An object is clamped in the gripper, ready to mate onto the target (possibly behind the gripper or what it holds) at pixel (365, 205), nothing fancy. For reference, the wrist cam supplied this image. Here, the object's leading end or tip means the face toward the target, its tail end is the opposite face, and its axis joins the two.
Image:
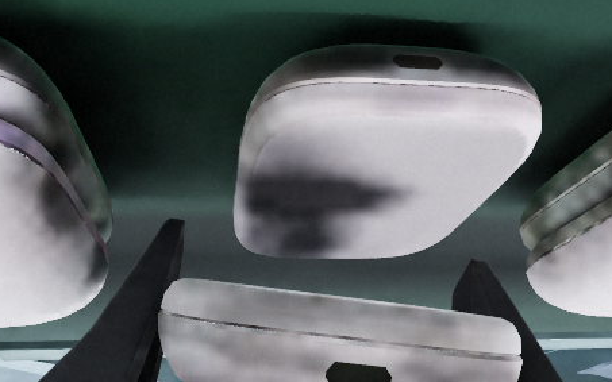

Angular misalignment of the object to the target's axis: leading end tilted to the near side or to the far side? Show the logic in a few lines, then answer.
Leading end at (322, 294)
10 mm back along its center line: (315, 347)
If it were straight, that would be at (323, 347)
The difference has a component of 1.6 px to the far side
At about 0.78 px/mm, that's 1.6 / 0.78 = 2.1 mm
Its tail end leans asin(2.1 / 10) = 12° that way, so its leading end points to the near side
Final answer: near side

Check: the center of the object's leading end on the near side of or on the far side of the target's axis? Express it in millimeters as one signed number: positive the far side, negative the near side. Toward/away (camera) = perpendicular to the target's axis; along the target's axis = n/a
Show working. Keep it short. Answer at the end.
Leading end at (322, 294), target at (365, 205)
Gap along the axis ≈ 21.2 mm
Pushed straight on, it lands at (319, 193)
Its miss has a component of 14.4 px to the near side
Scale that way ≈ 1.53 px/mm
Offset = 14.4 / 1.53 = 9.4 mm
Final answer: -9.4

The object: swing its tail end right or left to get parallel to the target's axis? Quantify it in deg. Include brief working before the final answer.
Leading end at (322, 294)
10 mm back along its center line: (315, 347)
If it were straight, that would be at (323, 347)
The difference has a component of 8.6 px left
At about 5.19 px/mm, that's 8.6 / 5.19 = 1.7 mm
Its tail end leans asin(1.7 / 10) = 10° that way, so its leading end points right
Final answer: right, 10°

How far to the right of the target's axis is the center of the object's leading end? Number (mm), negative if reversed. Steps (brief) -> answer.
Leading end at (322, 294), target at (365, 205)
Gap along the axis ≈ 21.2 mm
Pushed straight on, it lands at (319, 193)
Its miss has a component of 44.9 px left
Scale that way ≈ 4.6 px/mm
Offset = 44.9 / 4.6 = 9.8 mm
Final answer: -9.8

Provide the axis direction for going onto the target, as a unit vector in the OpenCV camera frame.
[-0.05, -0.89, 0.45]

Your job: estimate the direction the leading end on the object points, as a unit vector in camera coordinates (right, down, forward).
[0.12, -0.96, 0.25]

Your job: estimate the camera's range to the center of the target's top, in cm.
15.8 cm
